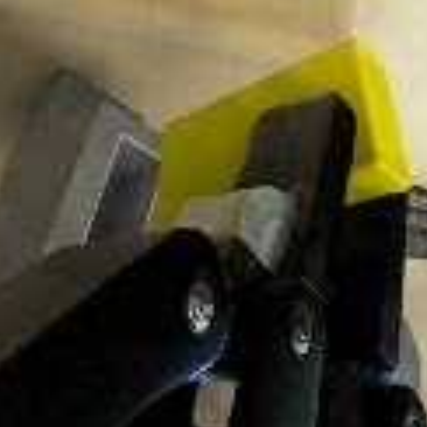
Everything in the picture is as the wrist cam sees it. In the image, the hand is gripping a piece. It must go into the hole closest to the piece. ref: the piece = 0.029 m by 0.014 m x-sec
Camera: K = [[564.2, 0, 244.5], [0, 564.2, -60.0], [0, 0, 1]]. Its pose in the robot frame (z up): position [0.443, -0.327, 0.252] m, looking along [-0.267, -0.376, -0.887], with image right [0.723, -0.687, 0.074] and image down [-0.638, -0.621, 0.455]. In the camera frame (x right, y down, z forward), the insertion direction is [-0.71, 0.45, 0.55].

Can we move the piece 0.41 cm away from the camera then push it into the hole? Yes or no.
No. Tilt the piece's rear end 2° down in the image and 8° towards the camera, pivoting on its leading end. Twist it 8° clockwise, as seen from its rear end. Then make that move, and push it straight in.
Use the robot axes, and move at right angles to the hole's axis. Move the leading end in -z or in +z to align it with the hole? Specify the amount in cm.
-z, 0.27 cm
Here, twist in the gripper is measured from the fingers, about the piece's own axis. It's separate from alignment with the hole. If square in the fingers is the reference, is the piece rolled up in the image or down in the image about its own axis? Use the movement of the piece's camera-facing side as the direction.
down
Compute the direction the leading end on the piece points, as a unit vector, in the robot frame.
[-0.97, 0.09, -0.22]
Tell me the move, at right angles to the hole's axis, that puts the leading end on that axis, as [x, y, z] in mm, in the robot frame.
[1.0, -3.0, -2.7]
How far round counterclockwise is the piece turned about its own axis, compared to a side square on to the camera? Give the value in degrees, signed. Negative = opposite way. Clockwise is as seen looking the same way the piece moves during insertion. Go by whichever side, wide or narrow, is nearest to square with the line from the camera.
-31
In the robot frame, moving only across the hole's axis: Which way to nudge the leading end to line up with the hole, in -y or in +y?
-y
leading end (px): (176, 188)
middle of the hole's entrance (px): (126, 202)
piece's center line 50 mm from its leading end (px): (348, 121)
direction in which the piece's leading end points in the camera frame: [-0.78, 0.47, 0.42]
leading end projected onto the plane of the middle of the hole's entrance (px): (114, 207)
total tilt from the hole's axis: 9°
